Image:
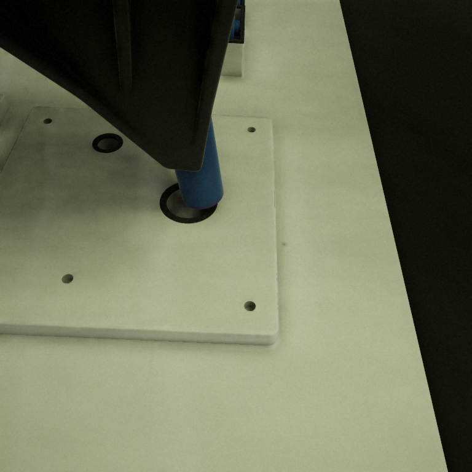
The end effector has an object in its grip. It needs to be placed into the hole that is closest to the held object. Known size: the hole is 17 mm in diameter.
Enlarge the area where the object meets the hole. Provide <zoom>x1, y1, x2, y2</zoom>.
<zoom>140, 130, 280, 270</zoom>
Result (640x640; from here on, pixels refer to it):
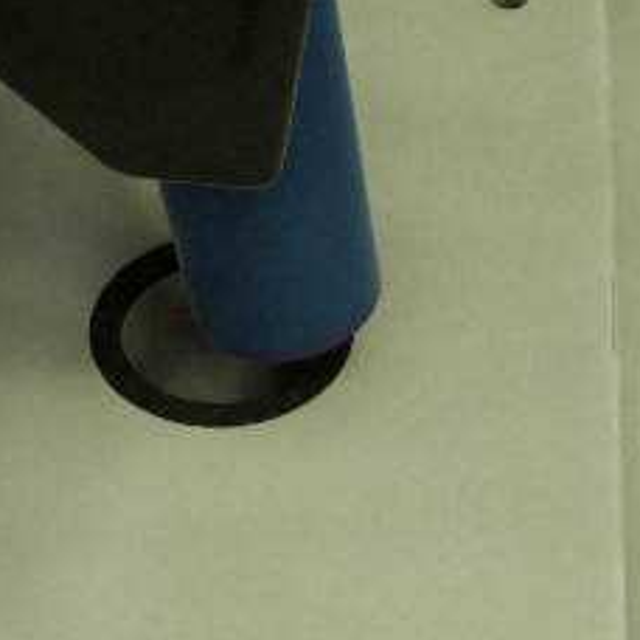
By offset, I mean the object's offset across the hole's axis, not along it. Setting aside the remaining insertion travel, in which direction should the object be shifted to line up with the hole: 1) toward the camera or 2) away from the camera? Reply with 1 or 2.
2
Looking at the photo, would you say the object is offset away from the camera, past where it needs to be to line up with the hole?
No
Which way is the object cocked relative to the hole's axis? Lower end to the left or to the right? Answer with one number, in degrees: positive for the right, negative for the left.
+8
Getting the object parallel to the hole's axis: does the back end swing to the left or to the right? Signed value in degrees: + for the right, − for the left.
+8
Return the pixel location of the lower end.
(286, 294)
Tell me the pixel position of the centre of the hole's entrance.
(222, 326)
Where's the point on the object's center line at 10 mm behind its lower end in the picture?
(267, 207)
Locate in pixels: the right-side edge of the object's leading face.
(382, 282)
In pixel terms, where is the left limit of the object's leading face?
(191, 307)
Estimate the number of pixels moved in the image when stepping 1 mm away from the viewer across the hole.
8.7
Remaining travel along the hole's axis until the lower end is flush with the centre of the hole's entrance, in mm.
4 mm
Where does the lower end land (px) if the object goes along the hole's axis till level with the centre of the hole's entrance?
(287, 329)
